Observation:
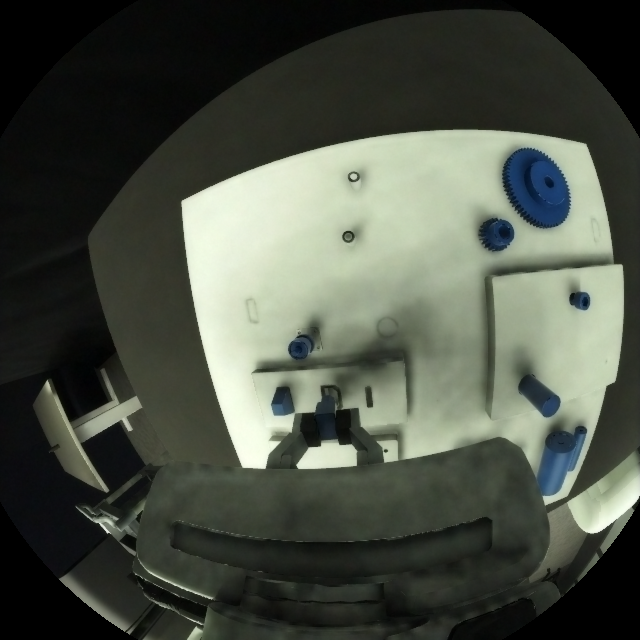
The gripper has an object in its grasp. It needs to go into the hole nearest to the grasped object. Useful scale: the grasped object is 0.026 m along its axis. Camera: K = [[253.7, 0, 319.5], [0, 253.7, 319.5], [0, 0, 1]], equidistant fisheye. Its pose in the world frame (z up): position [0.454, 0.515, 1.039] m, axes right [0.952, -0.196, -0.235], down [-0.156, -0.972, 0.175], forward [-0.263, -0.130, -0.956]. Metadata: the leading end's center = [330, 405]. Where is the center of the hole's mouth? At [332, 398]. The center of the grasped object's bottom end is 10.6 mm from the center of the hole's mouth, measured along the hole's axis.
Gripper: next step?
Swing the object's back end 9° left, pivoting on its leading end. Then slide it straight in.
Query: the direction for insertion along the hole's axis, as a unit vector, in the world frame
[0.00, 0.00, -1.00]
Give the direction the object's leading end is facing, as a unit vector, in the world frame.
[-0.12, 0.09, -0.99]
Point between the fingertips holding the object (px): [328, 415]
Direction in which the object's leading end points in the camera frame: [0.10, -0.24, 0.97]
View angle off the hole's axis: 30°
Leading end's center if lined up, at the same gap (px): [329, 405]
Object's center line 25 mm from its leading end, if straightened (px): [321, 424]
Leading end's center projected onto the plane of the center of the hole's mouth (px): [332, 398]
